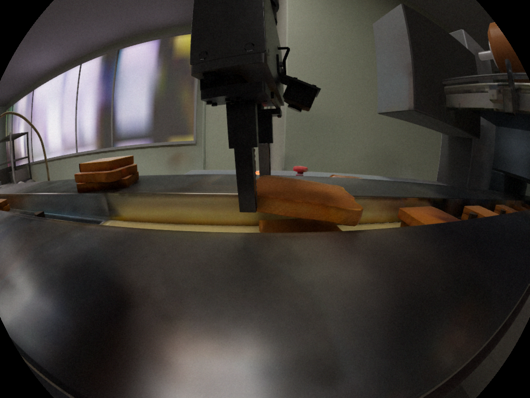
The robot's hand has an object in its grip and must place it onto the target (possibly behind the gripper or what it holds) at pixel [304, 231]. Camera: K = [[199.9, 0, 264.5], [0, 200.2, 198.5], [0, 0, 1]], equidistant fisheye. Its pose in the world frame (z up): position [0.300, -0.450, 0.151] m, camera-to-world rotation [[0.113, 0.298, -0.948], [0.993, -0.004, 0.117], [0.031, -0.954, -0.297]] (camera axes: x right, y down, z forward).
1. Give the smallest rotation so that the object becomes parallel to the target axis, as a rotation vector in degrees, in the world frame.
[3, -2, 0]
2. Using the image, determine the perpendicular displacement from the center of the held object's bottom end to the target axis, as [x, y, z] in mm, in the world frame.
[0.6, 4.8, 0.0]
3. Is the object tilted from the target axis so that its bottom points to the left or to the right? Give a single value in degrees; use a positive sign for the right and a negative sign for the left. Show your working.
Bottom at (302, 203)
10 mm back along its center line: (303, 192)
If it were straight, that would be at (302, 192)
The difference has a component of 0.7 px to the right
At about 1.14 px/mm, that's 0.7 / 1.14 = 0.6 mm
Its back end leans asin(0.6 / 10) = 3° that way, so its bottom points to the left
Final answer: -3
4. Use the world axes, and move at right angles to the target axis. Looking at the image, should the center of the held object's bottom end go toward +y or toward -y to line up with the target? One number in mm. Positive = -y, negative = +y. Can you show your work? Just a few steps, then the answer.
Move to the right ≈ 4.8 mm, along [0.33, 0.95, 0.00]
Move further from the camera ≈ 1.0 mm, along [-0.95, 0.33, 0.00]
y: 4.8 × 0.95 + 1.0 × 0.33 = 4.9 mm
Final answer: -4.9
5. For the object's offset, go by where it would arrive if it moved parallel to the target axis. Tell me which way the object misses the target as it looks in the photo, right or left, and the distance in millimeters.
Left, 4.8 millimeters
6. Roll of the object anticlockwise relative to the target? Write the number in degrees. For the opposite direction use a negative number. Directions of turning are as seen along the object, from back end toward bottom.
-18
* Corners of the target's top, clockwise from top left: (257, 218), (329, 216), (359, 246), (264, 253)
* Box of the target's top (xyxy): [257, 216, 359, 253]
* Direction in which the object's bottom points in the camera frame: [-0.09, 0.94, 0.32]
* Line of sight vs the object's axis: 72 degrees
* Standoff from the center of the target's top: 28.3 mm
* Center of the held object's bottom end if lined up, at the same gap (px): (307, 203)
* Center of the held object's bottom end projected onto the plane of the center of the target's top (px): (299, 231)
